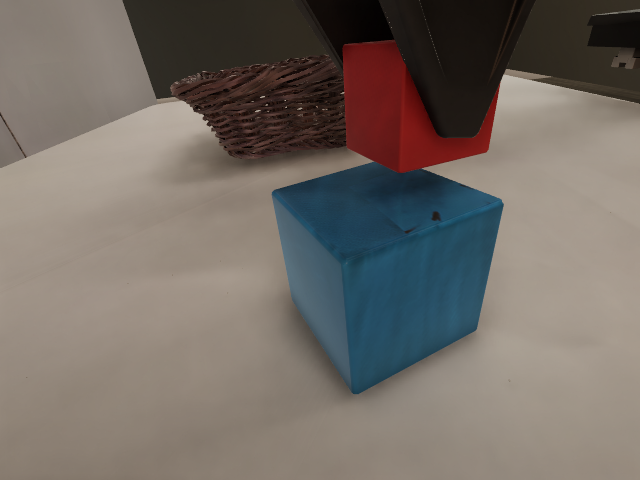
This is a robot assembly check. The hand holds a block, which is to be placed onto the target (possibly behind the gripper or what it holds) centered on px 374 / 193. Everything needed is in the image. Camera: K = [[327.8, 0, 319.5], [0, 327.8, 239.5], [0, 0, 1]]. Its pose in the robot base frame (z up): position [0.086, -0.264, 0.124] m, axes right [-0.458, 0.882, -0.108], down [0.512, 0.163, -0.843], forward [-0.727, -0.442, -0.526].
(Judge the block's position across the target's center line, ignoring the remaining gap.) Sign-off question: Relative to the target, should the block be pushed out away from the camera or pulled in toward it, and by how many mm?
In toward the camera, 9 mm

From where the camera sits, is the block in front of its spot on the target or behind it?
behind

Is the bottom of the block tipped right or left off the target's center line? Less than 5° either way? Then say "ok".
ok

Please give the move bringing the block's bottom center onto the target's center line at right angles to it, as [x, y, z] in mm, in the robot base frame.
[11.6, -8.0, 0.0]

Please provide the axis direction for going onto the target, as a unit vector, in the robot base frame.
[0.00, 0.00, -1.00]

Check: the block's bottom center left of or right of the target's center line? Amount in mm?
right, 11 mm

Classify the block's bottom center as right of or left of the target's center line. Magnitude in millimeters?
right, 11 mm

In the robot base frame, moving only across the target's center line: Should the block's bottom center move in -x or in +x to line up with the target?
+x
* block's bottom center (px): [412, 150]
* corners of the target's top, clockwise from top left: [269, 189], [391, 155], [507, 199], [343, 263]
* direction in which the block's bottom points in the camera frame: [0.07, 0.85, 0.52]
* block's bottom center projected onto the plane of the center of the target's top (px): [411, 181]
